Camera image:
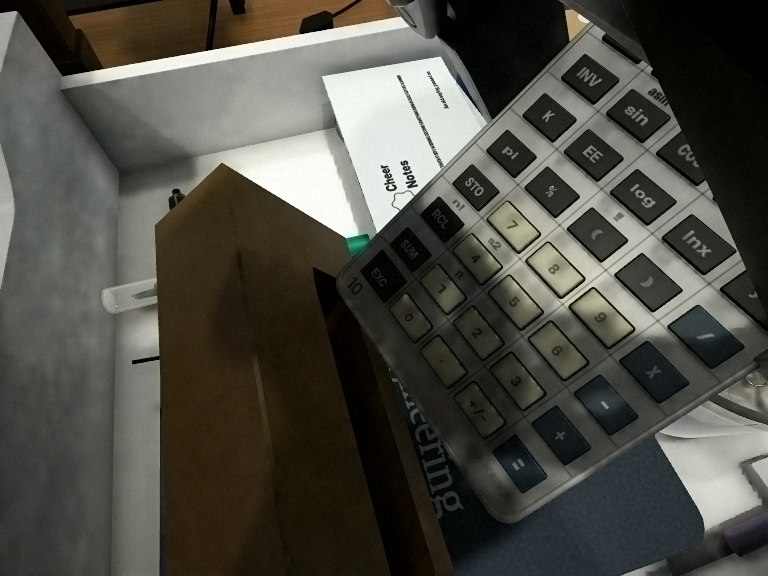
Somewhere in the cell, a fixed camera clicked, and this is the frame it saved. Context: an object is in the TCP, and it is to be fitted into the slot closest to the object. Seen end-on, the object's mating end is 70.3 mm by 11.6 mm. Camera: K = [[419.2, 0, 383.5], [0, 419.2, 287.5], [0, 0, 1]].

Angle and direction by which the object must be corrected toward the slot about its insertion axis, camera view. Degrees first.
12.3° clockwise
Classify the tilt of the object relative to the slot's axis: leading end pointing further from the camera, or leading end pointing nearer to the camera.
nearer
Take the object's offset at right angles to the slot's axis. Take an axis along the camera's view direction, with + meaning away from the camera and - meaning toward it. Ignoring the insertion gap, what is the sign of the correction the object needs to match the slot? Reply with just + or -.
-
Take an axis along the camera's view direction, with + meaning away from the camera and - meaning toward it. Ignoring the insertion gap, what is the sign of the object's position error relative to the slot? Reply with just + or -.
+
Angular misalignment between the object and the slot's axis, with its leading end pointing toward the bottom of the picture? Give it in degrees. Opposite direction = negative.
11.4
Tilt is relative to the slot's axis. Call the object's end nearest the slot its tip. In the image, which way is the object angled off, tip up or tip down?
Tip down
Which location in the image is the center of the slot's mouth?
[366, 403]
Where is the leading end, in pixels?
[412, 387]
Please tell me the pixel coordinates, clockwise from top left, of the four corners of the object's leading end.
[331, 284], [352, 288], [507, 508], [497, 527]
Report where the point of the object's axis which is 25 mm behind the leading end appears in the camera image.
[490, 323]
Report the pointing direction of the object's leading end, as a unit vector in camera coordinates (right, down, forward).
[-0.70, 0.66, 0.28]
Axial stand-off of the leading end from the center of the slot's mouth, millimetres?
7.3 mm
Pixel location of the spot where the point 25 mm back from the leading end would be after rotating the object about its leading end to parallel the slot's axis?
[502, 342]
